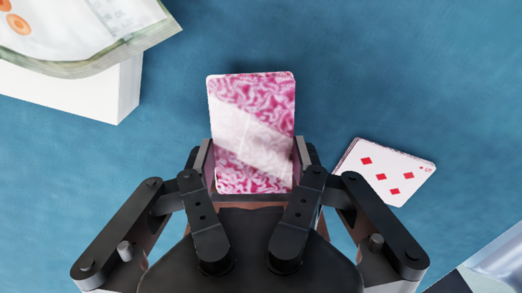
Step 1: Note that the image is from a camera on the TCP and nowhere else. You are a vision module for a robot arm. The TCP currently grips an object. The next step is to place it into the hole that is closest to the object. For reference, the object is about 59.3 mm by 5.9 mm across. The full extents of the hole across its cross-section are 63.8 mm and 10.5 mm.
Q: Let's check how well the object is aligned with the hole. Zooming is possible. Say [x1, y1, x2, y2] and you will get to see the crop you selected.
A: [160, 50, 360, 250]
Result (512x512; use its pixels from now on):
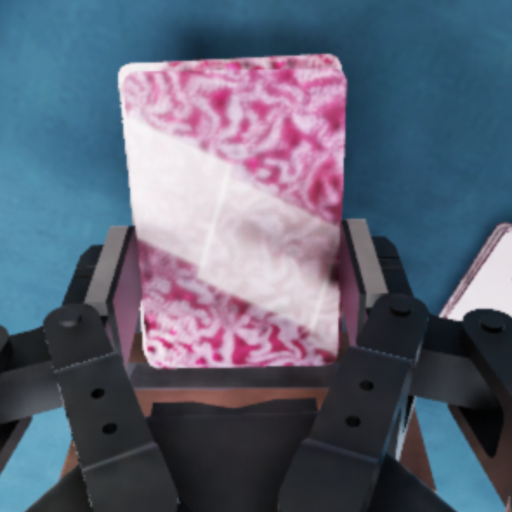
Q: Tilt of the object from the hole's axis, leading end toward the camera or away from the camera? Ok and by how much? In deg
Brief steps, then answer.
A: If it were straight, the object would be seen about 48° from end-on
It's seen about 59° from end-on
Its back end leans 59 - 48 = 11° away from the camera, so its leading end points toward the camera
=> Toward, 11 degrees
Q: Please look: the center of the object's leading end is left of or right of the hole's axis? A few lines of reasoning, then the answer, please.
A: Leading end at [243, 362], hole at [235, 375]
Gap along the axis ≈ 1.9 mm
Pushed straight in, it lands at [243, 367]
Its miss has a component of 8.2 px right
Scale that way ≈ 3.29 px/mm
Offset = 8.2 / 3.29 = 2.5 mm
=> Right
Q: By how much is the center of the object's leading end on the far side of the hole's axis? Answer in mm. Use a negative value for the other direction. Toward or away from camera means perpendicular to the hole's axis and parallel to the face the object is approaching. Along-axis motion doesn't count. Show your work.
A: Leading end at [243, 362], hole at [235, 375]
Gap along the axis ≈ 1.9 mm
Pushed straight in, it lands at [243, 367]
Its miss has a component of 8.1 px away from the camera
Scale that way ≈ 2.27 px/mm
Offset = 8.1 / 2.27 = 3.6 mm
=> 3.6
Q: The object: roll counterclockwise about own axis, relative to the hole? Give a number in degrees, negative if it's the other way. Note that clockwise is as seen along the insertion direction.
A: 1
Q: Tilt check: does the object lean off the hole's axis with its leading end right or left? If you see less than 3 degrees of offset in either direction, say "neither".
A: neither
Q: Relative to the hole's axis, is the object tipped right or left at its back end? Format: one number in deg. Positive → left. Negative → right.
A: 0
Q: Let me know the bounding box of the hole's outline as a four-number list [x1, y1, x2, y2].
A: [129, 363, 342, 387]
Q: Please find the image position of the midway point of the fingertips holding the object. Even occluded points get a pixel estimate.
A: [239, 255]
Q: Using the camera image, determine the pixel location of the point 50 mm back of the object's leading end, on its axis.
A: [236, 206]
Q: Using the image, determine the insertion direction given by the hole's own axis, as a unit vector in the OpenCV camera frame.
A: [0.01, 0.85, 0.53]
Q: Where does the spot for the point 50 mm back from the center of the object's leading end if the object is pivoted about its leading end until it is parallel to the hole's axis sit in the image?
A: [239, 220]
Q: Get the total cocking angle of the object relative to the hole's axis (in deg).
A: 11 degrees
